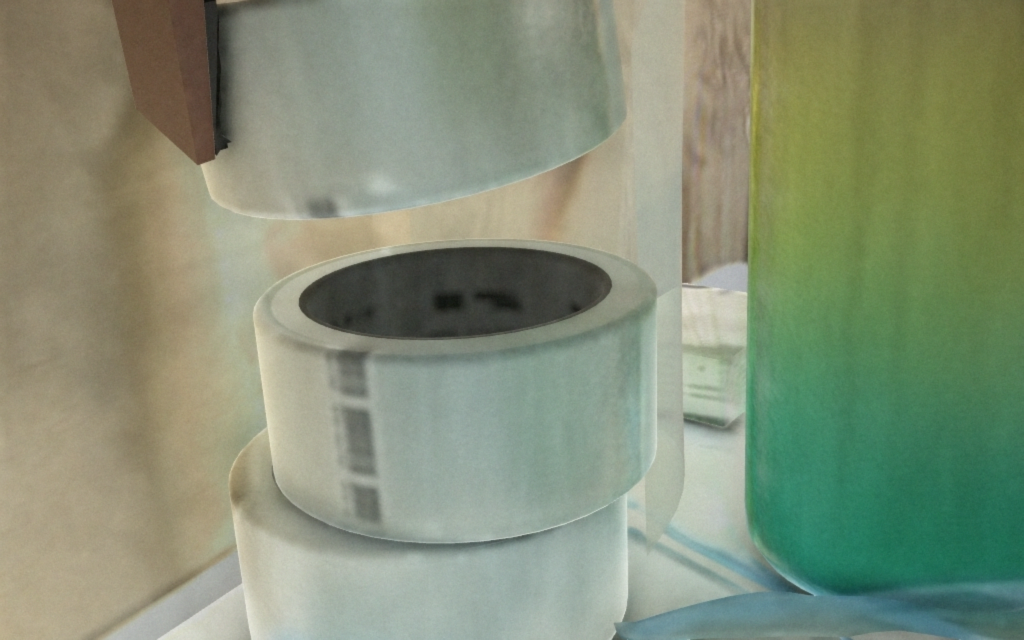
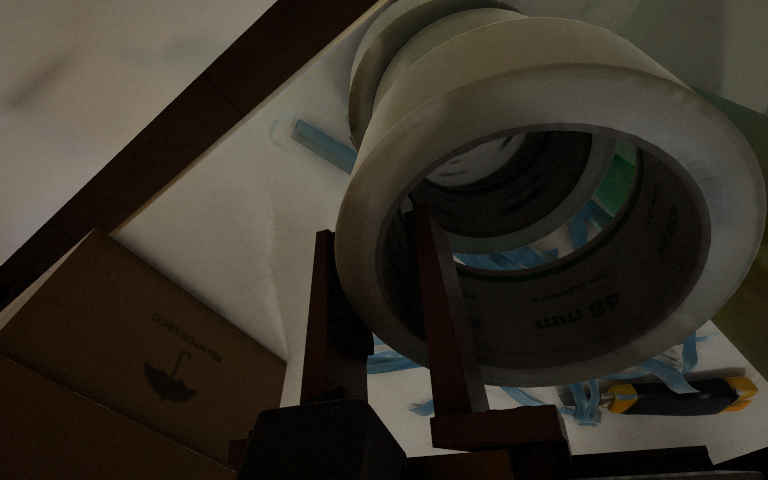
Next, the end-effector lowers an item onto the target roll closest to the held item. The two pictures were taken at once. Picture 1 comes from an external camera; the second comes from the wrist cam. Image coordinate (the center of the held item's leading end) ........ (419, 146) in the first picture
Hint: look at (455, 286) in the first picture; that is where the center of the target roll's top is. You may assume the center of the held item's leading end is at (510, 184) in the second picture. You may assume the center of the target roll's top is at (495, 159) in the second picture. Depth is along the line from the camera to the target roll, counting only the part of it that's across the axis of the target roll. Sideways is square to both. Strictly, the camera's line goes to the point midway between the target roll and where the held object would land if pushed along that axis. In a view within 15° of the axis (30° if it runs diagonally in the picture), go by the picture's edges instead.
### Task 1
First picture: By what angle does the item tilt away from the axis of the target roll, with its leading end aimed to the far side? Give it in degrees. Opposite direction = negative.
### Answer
4.8
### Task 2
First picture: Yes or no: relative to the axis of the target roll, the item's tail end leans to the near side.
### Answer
yes
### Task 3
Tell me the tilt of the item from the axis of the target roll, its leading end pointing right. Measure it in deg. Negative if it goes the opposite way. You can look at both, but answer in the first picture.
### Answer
7.6
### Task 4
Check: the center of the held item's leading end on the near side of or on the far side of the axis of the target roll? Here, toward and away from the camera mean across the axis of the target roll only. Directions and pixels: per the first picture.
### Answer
far side
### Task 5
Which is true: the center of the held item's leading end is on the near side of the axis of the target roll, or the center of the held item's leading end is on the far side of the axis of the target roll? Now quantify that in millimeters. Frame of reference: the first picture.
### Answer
far side, 6 mm
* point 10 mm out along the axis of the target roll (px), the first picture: (453, 250)
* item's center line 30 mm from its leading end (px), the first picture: (394, 28)
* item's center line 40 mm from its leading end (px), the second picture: (526, 257)
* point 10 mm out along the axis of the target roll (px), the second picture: (501, 170)
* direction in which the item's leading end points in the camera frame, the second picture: [0.11, -0.61, 0.79]
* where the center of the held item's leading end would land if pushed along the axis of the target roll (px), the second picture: (486, 143)
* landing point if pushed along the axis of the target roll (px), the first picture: (429, 282)
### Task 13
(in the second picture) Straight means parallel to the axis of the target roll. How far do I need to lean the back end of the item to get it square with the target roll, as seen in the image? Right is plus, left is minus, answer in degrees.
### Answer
8.5°
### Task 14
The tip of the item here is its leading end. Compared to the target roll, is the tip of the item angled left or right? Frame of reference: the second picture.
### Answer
Right.
